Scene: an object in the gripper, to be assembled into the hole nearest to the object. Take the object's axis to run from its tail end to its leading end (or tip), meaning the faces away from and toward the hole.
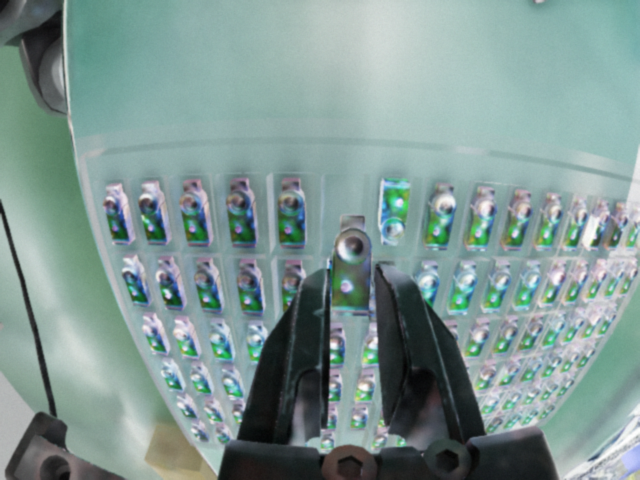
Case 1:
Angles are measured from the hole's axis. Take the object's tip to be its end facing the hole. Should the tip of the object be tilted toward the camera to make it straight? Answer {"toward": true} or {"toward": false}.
{"toward": true}
